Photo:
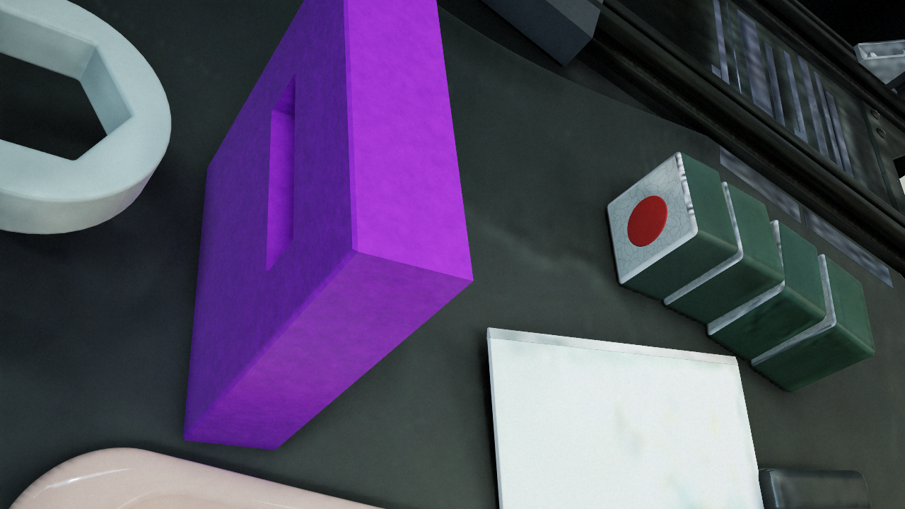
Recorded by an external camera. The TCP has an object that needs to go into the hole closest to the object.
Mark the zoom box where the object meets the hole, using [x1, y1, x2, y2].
[0, 0, 460, 460]
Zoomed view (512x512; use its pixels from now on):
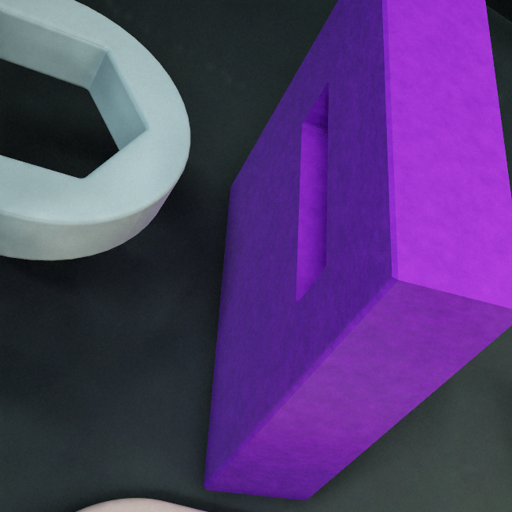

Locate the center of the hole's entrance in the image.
[312, 187]

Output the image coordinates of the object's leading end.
[179, 165]

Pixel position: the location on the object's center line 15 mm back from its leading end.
[66, 127]

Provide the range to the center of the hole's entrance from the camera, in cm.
15.3 cm

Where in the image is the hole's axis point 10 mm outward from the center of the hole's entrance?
[255, 170]

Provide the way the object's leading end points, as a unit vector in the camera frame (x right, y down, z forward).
[0.80, 0.26, 0.55]

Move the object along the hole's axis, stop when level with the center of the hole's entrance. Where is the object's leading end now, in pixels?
[334, 210]

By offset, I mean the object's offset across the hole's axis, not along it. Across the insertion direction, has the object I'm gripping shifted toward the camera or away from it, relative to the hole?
It has shifted toward the camera.

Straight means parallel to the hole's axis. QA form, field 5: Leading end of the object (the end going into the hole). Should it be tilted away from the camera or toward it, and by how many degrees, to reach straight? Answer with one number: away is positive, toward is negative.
-3°

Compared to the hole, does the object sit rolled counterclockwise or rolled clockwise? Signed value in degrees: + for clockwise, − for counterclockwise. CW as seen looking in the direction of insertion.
-1

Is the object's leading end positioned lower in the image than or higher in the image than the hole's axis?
Lower
